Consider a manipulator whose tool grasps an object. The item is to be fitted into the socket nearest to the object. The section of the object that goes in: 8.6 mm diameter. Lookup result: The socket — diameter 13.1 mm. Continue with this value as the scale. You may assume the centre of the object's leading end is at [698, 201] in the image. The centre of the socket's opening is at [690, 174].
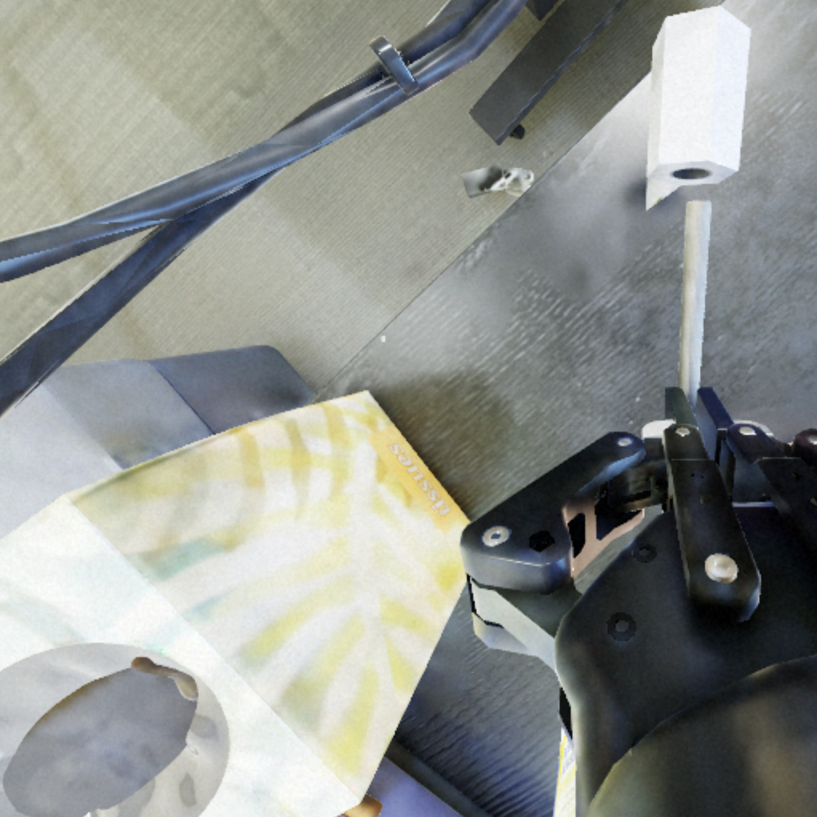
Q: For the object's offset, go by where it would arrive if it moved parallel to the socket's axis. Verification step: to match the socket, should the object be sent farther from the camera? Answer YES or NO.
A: YES
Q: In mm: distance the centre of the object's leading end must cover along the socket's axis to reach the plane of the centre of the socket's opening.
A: 10.2 mm
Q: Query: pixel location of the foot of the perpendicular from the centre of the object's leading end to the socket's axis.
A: [688, 204]
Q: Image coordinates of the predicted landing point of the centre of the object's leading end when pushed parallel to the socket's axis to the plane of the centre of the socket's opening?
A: [701, 170]
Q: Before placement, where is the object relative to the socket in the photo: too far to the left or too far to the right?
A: It's too far to the right.
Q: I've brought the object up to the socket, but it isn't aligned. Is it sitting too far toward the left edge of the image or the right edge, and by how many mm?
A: The right edge, 3.5 mm
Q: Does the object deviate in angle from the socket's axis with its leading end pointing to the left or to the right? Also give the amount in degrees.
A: 0.9 degrees left
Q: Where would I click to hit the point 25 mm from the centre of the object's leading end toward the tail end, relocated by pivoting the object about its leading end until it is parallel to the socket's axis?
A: [693, 274]
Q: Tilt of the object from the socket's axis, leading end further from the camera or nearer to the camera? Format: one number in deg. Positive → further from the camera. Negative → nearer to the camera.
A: -9.5
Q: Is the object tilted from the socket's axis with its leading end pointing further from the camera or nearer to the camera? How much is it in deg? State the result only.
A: 9.5 degrees nearer
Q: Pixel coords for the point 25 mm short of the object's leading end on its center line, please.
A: [694, 274]
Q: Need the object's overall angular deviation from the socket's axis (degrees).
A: 9.5
